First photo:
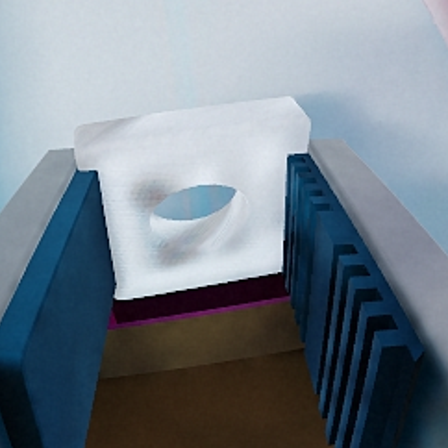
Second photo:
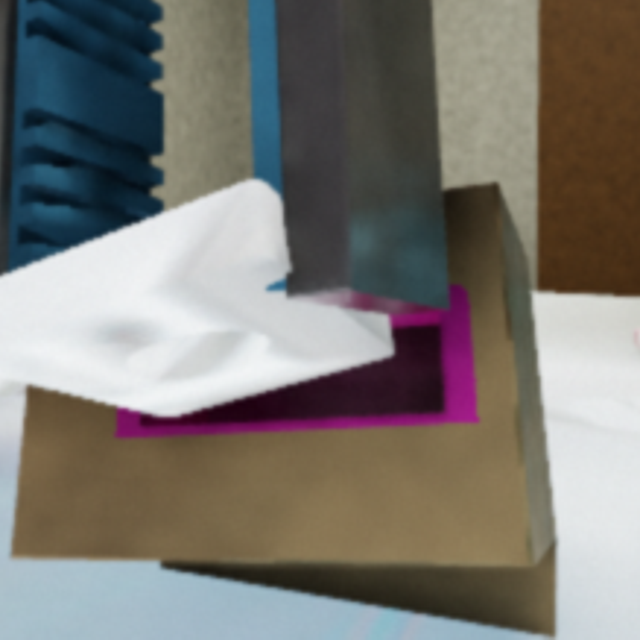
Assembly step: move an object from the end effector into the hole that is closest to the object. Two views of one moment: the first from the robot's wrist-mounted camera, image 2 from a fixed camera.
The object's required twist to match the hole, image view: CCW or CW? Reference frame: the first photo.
CW
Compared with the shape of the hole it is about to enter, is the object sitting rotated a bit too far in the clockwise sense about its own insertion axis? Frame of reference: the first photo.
No
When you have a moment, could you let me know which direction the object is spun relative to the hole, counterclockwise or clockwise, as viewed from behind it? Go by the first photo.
Counterclockwise
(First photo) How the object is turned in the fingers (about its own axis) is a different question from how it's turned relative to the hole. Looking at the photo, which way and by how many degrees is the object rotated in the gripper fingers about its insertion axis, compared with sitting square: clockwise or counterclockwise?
counterclockwise, 11°
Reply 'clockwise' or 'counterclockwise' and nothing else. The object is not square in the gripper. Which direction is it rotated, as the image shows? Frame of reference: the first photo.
counterclockwise
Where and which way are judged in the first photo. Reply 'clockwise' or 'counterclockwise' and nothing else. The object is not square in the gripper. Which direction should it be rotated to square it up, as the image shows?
clockwise
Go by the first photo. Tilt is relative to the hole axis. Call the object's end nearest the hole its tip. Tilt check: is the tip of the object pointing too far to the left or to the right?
left
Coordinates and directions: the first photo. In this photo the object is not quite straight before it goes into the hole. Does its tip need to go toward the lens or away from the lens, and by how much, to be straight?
Toward the lens, 8°
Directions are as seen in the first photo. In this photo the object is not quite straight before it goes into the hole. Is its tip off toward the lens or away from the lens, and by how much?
Away from the lens, 8°
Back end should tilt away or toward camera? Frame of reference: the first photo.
away
